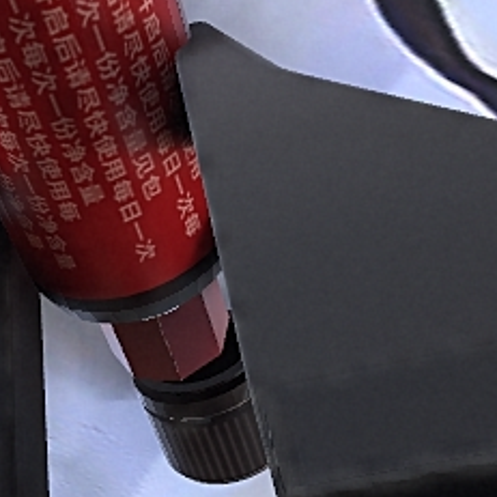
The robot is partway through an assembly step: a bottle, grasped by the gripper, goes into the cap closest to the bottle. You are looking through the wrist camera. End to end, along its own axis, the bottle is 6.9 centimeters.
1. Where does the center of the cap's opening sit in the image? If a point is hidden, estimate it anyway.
(197, 348)
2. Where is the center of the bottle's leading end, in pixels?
(170, 334)
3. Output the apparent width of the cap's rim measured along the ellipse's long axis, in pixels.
111 px
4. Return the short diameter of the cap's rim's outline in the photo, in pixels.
61 px
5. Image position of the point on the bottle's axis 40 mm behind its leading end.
(67, 70)
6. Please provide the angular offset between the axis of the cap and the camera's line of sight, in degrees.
57°
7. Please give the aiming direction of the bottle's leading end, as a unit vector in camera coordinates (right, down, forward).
[0.30, 0.72, 0.63]
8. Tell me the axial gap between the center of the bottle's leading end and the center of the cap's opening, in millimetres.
7.7 mm
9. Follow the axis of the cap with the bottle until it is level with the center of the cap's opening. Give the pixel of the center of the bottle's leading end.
(188, 381)
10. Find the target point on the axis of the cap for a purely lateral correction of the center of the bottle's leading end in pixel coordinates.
(181, 303)
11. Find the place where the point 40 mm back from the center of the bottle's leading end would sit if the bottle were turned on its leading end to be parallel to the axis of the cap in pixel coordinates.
(57, 37)
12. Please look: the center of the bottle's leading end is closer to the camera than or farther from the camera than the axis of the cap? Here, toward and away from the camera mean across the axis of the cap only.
Closer
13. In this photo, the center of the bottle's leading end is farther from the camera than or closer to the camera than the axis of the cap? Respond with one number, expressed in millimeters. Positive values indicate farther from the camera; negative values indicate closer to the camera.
-6.5
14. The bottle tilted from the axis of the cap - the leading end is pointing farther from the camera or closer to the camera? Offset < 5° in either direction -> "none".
Farther
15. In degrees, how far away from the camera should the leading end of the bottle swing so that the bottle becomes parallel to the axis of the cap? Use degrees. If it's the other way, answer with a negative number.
-14
